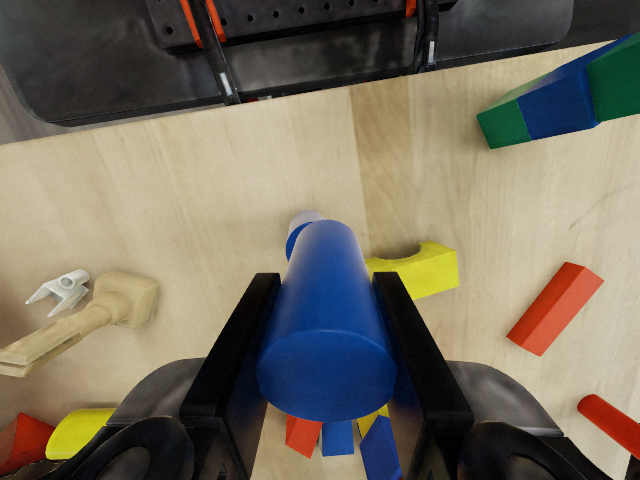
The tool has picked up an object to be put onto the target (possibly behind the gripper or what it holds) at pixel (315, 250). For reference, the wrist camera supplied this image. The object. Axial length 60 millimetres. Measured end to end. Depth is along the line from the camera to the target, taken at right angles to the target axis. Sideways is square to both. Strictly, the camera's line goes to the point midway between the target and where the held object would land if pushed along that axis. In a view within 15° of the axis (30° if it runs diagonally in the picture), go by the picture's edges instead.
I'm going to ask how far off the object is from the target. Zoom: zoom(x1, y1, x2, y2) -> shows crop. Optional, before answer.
zoom(180, 80, 480, 380)
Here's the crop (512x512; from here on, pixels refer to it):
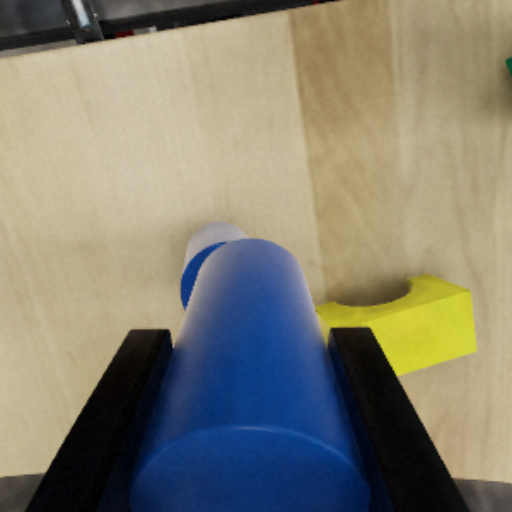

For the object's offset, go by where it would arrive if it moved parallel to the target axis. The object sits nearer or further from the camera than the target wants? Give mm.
Nearer, 1.2 mm.

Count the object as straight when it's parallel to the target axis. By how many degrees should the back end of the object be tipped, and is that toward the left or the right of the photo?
11.4°, toward the right.

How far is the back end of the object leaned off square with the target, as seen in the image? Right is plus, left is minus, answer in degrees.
-11.4°

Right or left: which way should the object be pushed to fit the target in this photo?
It should be pushed to the left.

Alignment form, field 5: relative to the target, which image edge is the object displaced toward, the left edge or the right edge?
Right edge

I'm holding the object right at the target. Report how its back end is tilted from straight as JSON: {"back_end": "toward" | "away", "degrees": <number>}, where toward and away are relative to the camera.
{"back_end": "away", "degrees": 7.4}

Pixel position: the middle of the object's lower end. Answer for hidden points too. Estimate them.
x=250, y=289

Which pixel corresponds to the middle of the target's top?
x=230, y=291

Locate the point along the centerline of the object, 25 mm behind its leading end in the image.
x=250, y=344

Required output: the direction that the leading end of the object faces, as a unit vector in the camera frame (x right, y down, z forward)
[0.03, -0.41, 0.91]

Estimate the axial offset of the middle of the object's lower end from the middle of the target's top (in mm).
8.9

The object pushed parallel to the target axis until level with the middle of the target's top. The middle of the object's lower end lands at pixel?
x=246, y=280

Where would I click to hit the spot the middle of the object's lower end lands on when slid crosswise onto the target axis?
x=233, y=300
